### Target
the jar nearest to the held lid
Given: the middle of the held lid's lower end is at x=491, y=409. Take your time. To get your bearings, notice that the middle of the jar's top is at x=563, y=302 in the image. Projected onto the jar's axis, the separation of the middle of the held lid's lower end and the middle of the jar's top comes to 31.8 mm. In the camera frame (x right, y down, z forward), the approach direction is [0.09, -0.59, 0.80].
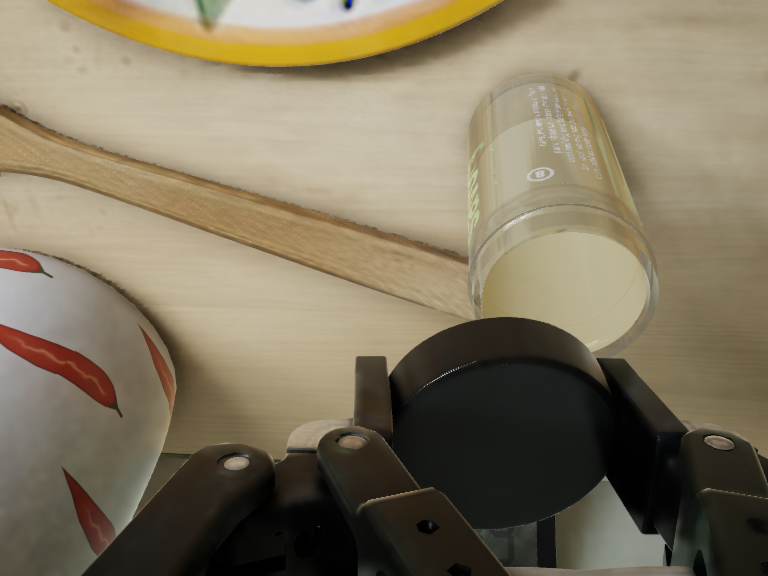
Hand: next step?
Swing the held lid's rear end 8 deg to the left and 2 deg further from the camera, pivoting on its leading end. Shift the held lid 19 mm to the right and 3 mm nearer to the camera. Then slide it straight on.
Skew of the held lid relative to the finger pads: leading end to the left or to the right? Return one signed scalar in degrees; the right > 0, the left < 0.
-1
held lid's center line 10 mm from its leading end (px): x=499, y=441
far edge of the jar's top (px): x=568, y=369
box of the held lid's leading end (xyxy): [377, 316, 605, 487]
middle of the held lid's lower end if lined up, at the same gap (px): x=580, y=392
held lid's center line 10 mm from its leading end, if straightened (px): x=492, y=443
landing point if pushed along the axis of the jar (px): x=487, y=319
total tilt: 9 deg
